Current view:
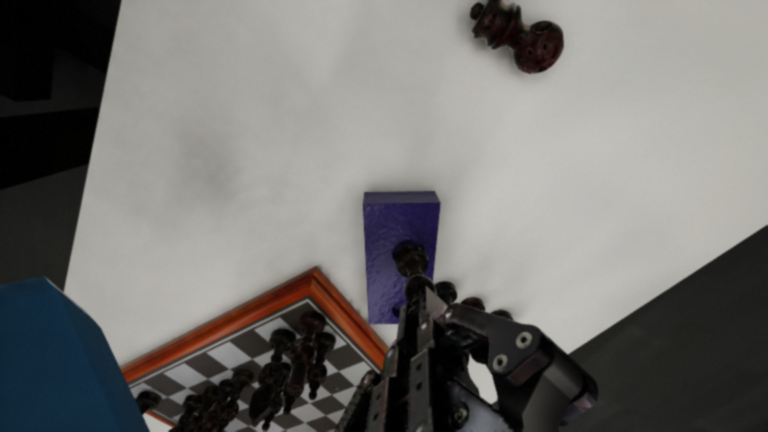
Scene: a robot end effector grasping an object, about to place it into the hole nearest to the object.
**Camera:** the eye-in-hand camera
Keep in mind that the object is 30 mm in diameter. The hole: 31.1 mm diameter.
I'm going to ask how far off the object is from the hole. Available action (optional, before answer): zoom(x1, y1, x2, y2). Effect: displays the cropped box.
zoom(360, 200, 460, 300)
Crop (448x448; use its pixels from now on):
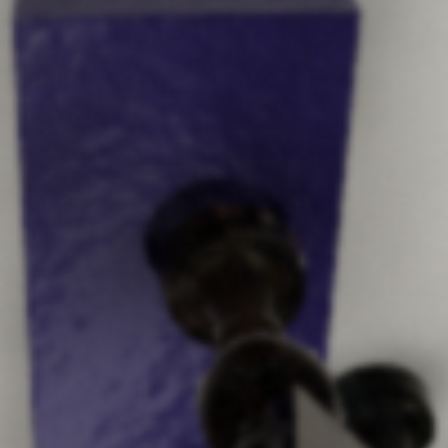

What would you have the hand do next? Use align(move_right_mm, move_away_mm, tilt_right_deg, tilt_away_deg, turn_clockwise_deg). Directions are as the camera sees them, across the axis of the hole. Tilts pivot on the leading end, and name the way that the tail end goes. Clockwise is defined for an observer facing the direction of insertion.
align(-1.7, -1.0, -2, 5, 0)
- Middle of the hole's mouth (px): [217, 240]
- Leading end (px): [229, 265]
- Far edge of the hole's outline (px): [227, 297]
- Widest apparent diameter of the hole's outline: 147 px
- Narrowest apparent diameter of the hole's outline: 119 px
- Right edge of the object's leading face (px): [301, 252]
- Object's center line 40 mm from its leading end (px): [259, 385]
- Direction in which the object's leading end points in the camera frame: [-0.03, -0.37, 0.93]
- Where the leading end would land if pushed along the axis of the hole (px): [225, 242]
